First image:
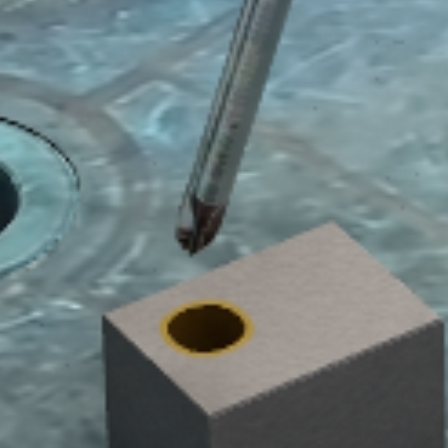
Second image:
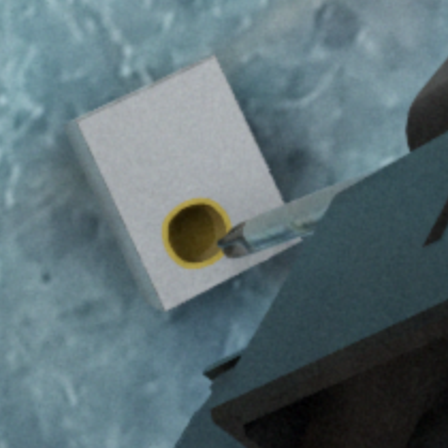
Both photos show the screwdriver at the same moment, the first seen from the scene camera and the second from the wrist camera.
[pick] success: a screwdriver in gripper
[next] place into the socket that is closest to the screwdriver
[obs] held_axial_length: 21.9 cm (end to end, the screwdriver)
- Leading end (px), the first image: [190, 250]
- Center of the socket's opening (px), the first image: [206, 328]
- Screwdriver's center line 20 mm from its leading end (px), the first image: [218, 157]
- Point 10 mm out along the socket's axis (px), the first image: [204, 268]
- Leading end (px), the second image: [223, 246]
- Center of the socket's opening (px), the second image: [197, 233]
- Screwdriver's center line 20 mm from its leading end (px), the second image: [277, 226]
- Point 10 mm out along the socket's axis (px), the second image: [205, 234]
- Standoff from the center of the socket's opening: 14.9 mm
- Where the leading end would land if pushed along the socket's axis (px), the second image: [210, 244]
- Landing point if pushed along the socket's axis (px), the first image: [193, 340]
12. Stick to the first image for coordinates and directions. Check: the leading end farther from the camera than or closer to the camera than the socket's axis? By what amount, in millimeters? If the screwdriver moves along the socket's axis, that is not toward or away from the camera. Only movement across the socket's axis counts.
2.5 mm closer
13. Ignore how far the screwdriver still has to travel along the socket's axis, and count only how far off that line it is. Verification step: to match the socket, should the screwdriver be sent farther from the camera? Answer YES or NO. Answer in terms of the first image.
YES
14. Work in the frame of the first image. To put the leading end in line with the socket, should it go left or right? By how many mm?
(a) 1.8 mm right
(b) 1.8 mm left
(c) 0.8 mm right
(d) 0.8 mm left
a
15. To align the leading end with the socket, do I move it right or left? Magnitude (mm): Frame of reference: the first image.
1.8 mm right
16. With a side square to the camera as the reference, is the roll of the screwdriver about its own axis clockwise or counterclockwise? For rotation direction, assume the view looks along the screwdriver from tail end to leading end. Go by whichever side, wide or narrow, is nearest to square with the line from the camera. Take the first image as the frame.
Clockwise
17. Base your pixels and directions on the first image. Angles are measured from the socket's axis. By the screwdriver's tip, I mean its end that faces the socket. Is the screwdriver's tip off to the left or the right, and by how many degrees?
The left, 12°
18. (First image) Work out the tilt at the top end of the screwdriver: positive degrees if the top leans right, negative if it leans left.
+12°
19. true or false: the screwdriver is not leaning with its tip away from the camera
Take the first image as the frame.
false
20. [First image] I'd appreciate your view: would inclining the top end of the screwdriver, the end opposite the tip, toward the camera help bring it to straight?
No
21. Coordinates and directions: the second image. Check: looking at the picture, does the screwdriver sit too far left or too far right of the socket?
Too far right
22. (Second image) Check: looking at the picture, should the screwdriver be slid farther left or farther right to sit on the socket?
Farther left
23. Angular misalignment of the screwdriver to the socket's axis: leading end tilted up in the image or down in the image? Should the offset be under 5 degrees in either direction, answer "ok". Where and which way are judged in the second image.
Down
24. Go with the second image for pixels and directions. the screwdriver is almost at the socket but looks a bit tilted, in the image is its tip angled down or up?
its tip is angled down.
